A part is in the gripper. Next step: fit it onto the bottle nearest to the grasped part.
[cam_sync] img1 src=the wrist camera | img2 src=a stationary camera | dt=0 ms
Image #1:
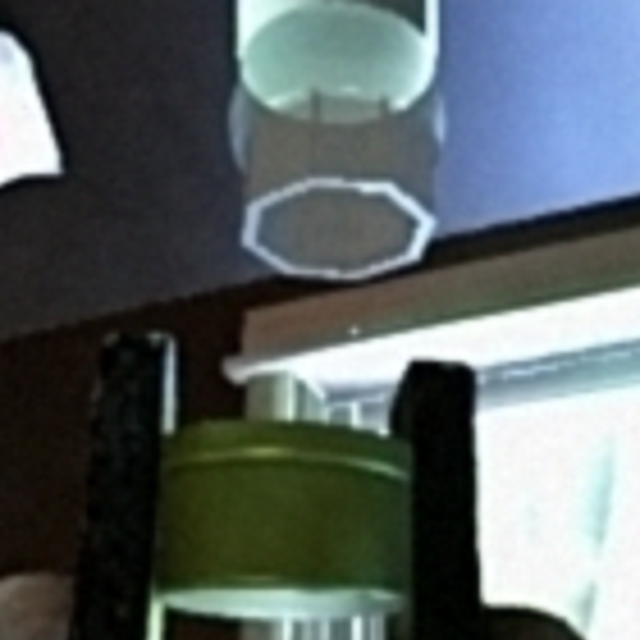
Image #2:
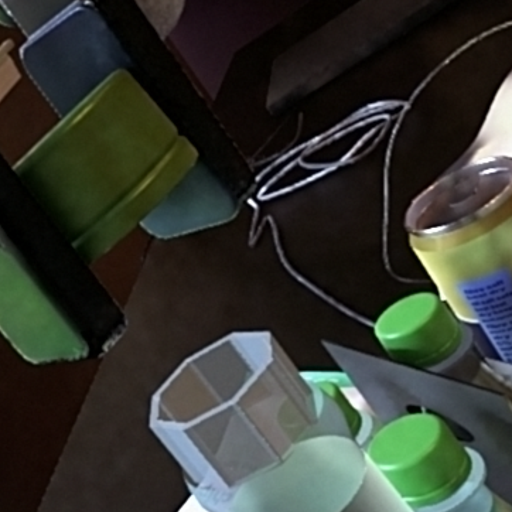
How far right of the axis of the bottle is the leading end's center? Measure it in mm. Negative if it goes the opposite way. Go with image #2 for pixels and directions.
4
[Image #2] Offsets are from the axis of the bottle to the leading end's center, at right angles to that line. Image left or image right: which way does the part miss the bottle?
Image right
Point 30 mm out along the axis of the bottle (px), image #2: (89,225)
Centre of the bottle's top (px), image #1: (336,232)
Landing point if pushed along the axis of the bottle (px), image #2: (225,355)
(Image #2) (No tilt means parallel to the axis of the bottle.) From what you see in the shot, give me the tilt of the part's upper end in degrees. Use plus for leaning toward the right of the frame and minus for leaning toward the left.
-4°
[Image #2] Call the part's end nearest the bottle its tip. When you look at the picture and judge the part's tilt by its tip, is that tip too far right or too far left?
The tip is too far right.
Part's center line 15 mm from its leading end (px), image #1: (279,596)
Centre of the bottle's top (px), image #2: (208,379)
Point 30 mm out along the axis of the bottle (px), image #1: (336,481)
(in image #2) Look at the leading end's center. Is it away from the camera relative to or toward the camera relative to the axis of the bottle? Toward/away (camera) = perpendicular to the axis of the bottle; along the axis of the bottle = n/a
Away
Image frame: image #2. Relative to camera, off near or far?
Far
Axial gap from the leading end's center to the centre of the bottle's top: 27 mm
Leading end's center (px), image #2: (122,220)
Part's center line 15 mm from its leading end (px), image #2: (52,141)
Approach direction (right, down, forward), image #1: [0.02, -0.91, 0.42]
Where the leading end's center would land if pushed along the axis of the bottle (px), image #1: (289,232)
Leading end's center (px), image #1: (285,452)
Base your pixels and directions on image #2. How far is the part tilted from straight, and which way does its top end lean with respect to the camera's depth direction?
7 degrees, top end away from the camera
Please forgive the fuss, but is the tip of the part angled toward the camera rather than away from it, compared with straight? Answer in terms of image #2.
Yes
